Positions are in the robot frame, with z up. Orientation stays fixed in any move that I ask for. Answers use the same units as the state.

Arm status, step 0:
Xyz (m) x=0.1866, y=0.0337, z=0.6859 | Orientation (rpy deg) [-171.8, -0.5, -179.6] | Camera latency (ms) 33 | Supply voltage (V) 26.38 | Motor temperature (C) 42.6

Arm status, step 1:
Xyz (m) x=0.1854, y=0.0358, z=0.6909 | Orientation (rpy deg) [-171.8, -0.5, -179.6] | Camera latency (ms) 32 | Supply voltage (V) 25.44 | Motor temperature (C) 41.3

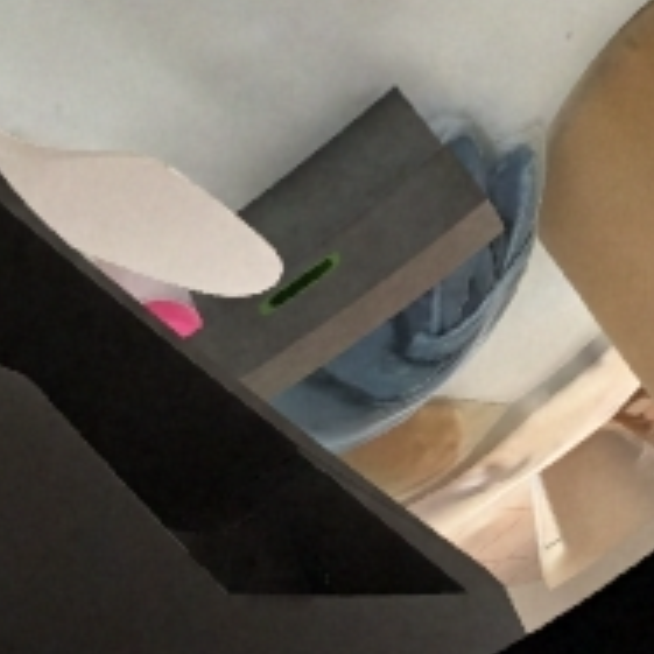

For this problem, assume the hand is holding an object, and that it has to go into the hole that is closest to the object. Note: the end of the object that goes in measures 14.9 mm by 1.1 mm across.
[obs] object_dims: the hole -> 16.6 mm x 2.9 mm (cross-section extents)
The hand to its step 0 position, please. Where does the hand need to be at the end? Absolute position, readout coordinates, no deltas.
x=0.1866, y=0.0337, z=0.6859
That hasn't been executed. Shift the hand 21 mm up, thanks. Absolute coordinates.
x=0.1854, y=0.0358, z=0.7119
